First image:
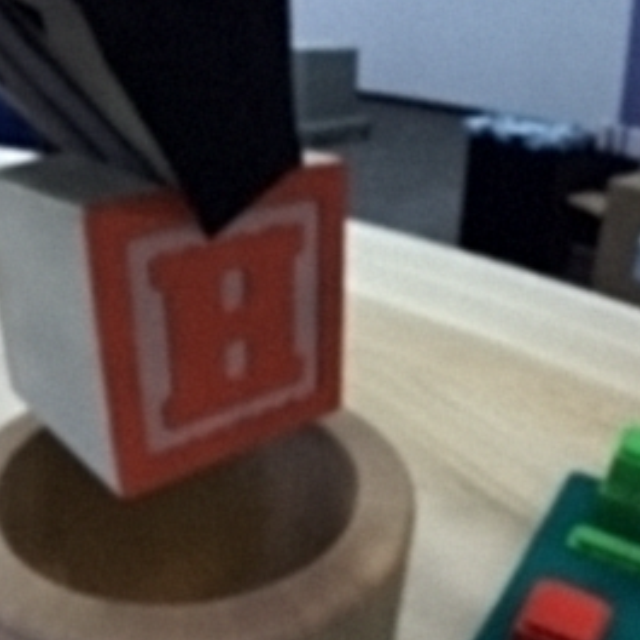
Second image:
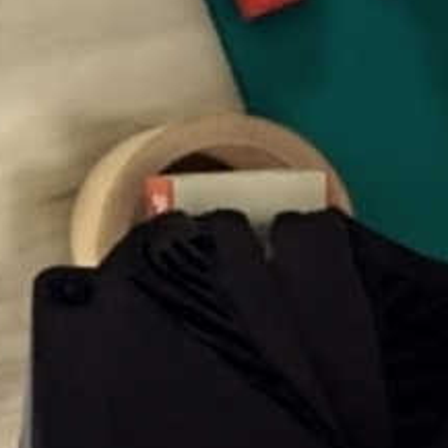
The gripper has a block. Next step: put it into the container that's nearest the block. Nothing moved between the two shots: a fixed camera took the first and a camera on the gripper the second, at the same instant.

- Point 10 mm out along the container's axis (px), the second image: (240, 249)
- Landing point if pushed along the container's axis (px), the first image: (171, 456)
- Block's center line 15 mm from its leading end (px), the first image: (157, 281)
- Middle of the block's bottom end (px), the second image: (220, 241)
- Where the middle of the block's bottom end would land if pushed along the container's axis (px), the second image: (211, 239)
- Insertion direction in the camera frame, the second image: [-0.07, -0.03, 1.00]
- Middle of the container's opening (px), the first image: (175, 474)
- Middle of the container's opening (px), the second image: (229, 246)
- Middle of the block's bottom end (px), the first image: (168, 400)

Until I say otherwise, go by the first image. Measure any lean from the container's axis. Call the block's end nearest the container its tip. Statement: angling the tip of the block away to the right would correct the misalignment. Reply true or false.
false

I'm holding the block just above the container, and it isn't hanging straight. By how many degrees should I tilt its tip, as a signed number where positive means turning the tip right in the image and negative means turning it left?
-2°

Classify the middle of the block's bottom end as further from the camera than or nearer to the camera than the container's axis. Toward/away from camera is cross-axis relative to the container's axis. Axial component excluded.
Further

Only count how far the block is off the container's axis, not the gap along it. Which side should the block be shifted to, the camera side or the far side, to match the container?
The camera side, 4 mm.
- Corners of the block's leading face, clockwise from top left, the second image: (146, 176), (288, 169), (293, 305), (152, 312)
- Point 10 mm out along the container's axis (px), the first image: (170, 402)
